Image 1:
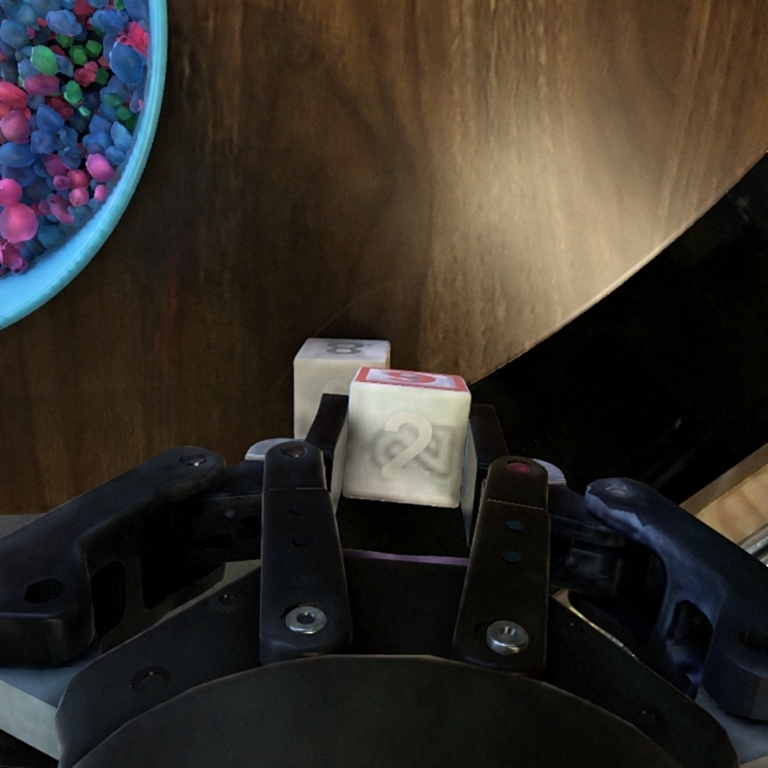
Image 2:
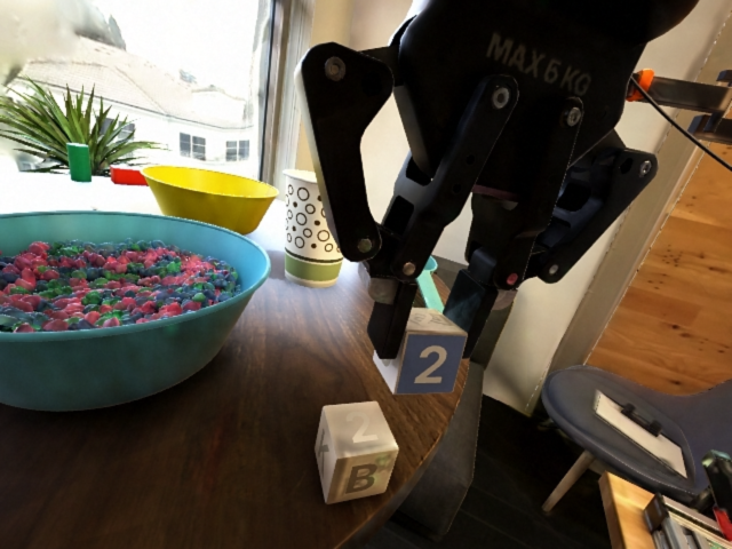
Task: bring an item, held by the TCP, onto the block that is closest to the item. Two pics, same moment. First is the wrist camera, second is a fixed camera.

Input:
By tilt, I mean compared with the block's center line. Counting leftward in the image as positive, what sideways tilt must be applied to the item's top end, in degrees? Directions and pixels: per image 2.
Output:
-4°
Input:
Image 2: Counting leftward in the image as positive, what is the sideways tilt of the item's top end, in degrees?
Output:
4°
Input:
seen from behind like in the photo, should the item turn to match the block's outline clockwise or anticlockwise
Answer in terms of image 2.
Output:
anticlockwise
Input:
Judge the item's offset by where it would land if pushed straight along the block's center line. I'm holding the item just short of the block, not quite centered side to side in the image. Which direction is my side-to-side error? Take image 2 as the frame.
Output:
Rightward.
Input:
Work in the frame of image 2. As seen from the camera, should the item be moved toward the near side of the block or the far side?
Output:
near
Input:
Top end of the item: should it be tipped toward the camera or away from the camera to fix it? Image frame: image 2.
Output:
toward
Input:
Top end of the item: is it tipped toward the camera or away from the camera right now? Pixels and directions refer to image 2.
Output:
away
